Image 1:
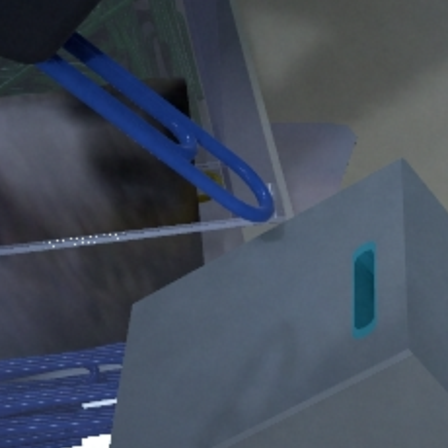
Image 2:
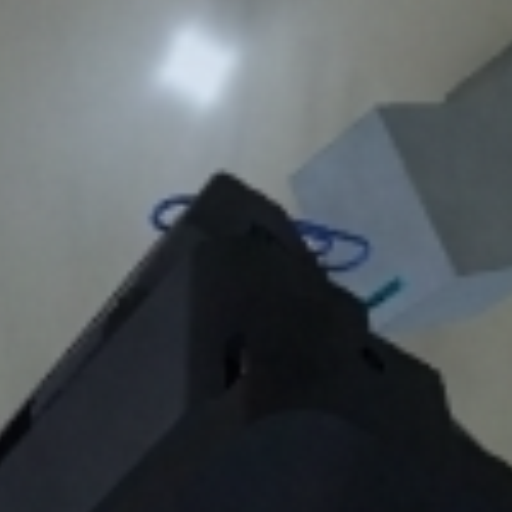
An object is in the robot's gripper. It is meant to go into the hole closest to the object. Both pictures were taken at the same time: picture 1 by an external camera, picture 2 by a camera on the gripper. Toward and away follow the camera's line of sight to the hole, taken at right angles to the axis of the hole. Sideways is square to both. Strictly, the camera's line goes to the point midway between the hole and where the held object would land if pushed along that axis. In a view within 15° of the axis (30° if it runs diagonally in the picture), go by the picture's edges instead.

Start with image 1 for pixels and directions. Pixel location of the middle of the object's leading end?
x=272, y=212

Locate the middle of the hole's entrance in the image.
x=364, y=288

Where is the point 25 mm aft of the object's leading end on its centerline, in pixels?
x=69, y=57

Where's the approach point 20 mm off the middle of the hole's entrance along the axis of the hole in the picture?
x=242, y=152

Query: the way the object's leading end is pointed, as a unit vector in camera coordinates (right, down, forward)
[0.72, 0.57, 0.40]

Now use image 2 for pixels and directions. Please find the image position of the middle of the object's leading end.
x=363, y=260

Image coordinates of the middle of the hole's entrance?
x=382, y=294

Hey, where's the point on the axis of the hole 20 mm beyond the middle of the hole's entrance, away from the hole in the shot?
x=311, y=307

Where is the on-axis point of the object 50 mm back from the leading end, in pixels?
x=159, y=206

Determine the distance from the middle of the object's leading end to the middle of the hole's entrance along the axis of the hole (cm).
0.9 cm

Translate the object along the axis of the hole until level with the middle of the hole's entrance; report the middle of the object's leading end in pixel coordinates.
x=393, y=255

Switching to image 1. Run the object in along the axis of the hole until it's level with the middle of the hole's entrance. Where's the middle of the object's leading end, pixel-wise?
x=322, y=267

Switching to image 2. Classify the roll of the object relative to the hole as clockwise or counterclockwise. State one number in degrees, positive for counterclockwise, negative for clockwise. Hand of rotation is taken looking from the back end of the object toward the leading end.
9

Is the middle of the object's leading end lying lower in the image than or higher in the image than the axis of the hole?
Higher

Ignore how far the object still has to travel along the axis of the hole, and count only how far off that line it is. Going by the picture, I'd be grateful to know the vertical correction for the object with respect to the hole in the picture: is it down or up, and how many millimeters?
Down, 7 mm

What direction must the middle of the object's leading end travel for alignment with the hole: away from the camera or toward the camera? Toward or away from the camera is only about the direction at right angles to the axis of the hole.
Away

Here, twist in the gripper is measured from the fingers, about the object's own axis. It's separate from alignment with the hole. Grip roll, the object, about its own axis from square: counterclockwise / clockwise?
Clockwise

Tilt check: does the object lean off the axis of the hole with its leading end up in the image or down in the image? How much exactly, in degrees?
Down, 16°

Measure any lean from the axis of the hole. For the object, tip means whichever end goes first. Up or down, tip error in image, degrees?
Down 16°

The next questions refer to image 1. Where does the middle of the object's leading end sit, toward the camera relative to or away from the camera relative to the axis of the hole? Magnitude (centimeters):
Away, 0.8 cm

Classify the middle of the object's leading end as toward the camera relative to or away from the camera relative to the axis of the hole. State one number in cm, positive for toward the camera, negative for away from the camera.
-0.8
